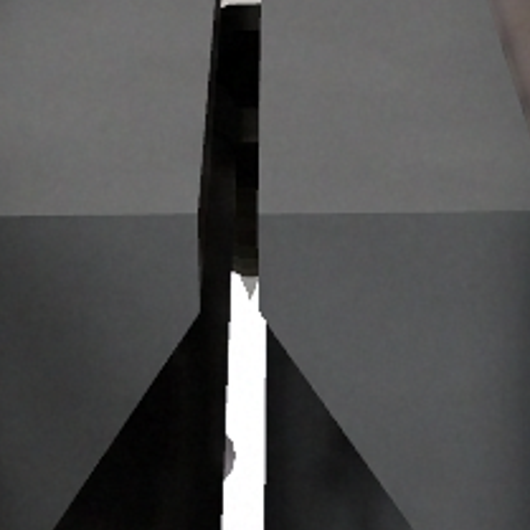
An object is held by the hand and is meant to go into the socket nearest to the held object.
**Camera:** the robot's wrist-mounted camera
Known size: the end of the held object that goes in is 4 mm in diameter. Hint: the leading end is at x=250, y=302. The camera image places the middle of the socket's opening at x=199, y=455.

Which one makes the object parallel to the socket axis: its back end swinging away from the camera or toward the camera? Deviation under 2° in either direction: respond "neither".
toward

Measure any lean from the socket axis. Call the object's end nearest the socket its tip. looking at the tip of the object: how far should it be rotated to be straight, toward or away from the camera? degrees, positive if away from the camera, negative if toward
+4°

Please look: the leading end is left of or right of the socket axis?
right

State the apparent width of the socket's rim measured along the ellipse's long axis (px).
73

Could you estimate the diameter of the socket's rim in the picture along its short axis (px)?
68

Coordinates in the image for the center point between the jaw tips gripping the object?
x=248, y=1

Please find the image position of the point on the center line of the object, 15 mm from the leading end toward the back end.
x=248, y=184

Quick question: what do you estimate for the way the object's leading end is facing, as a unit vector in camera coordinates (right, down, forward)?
[0.05, 0.32, 0.95]

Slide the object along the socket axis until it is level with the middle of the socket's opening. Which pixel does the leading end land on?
x=253, y=450
